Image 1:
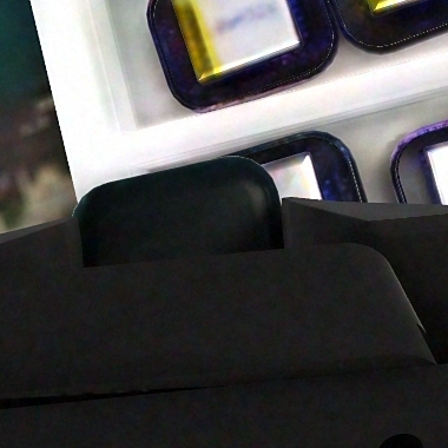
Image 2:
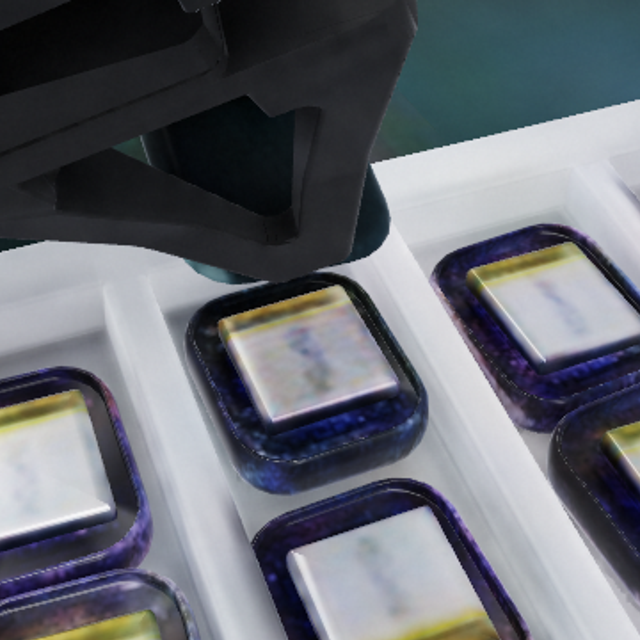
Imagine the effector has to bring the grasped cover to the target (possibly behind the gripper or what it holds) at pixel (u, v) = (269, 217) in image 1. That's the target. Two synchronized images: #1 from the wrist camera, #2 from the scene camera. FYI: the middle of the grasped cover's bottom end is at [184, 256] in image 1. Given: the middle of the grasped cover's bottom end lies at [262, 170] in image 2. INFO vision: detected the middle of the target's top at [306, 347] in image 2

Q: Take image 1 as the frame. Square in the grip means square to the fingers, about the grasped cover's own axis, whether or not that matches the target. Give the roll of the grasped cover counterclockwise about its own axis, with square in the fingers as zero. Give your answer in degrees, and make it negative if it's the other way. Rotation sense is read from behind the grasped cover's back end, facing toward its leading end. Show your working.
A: Across its leading end, its midline runs from [165, 169] to [203, 345]
Square in the fingers, that would run from [176, 167] to [191, 347]
So it's rolled about 7° counterclockwise
Answer: 7
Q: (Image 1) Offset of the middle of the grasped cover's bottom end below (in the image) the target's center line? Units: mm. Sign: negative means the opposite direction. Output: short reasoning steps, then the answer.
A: Leading end at [184, 256], target at [269, 217]
Gap along the axis ≈ 32.2 mm
Pushed straight on, it lands at [215, 240]
Its miss has a component of 23.8 px down in the image
Scale that way ≈ 3.95 px/mm
Offset = 23.8 / 3.95 = 6.0 mm
Answer: 6.0
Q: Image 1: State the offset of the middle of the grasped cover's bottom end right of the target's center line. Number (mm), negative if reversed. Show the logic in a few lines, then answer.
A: Leading end at [184, 256], target at [269, 217]
Gap along the axis ≈ 32.2 mm
Pushed straight on, it lands at [215, 240]
Its miss has a component of 53.4 px left
Scale that way ≈ 3.86 px/mm
Offset = 53.4 / 3.86 = 13.8 mm
Answer: -13.8
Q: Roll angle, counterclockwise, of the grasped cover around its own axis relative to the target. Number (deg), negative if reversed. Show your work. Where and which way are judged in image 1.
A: Across its leading end, its midline runs from [165, 169] to [203, 345]
Matched to the target, that would run from [160, 170] to [207, 344]
So it's rolled about 3° clockwise
Answer: -3
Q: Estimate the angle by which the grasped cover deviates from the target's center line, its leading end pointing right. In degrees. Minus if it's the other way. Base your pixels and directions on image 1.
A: -12
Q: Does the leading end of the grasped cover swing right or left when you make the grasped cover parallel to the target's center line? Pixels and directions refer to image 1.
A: right
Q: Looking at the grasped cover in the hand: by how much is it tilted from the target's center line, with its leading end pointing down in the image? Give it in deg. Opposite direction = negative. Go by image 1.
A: 5
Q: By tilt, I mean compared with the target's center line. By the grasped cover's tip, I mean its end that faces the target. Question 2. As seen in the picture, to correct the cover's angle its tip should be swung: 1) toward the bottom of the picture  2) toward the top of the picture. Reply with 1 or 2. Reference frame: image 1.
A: 2
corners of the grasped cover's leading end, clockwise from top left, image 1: [61, 192], [267, 146], [308, 321], [96, 370]
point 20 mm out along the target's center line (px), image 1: [256, 224]
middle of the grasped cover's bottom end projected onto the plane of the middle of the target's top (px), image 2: [269, 299]
